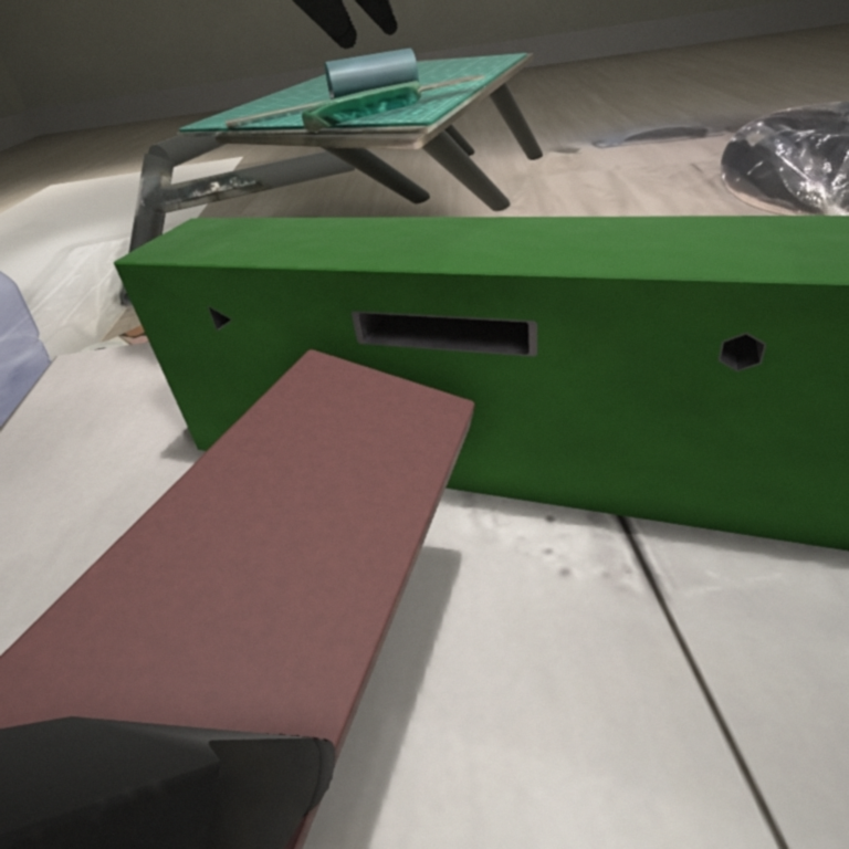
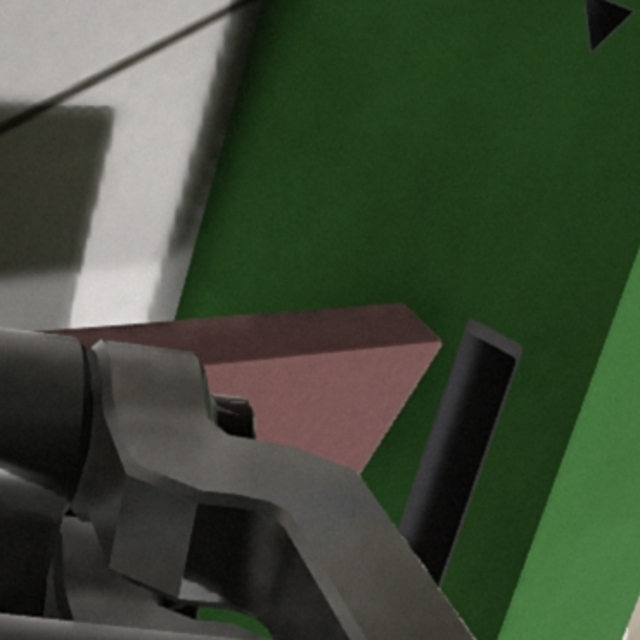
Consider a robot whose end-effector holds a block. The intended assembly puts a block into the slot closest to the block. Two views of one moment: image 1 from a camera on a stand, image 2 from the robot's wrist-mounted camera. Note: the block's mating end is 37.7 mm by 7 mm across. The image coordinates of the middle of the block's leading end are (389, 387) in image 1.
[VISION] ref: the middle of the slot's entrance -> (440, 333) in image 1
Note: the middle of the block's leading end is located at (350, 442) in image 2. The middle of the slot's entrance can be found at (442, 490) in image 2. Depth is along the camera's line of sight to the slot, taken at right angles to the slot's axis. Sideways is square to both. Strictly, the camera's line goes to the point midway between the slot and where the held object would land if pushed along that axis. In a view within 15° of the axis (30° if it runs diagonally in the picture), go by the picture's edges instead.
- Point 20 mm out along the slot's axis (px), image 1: (408, 384)
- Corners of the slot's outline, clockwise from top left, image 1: (357, 312), (528, 322), (529, 354), (364, 342)
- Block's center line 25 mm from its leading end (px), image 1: (336, 466)
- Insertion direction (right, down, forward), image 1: [0.33, -0.60, 0.73]
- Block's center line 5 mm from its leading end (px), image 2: (323, 447)
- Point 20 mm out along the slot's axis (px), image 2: (338, 513)
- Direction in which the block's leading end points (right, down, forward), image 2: [0.66, -0.12, 0.74]
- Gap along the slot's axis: 16 mm
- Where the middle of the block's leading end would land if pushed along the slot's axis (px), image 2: (431, 427)
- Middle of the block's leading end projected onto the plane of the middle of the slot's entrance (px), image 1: (415, 348)

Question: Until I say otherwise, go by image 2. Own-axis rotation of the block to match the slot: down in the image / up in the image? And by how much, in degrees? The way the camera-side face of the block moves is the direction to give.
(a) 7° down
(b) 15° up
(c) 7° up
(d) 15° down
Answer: b

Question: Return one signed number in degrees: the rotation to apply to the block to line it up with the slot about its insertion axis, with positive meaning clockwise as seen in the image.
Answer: -15
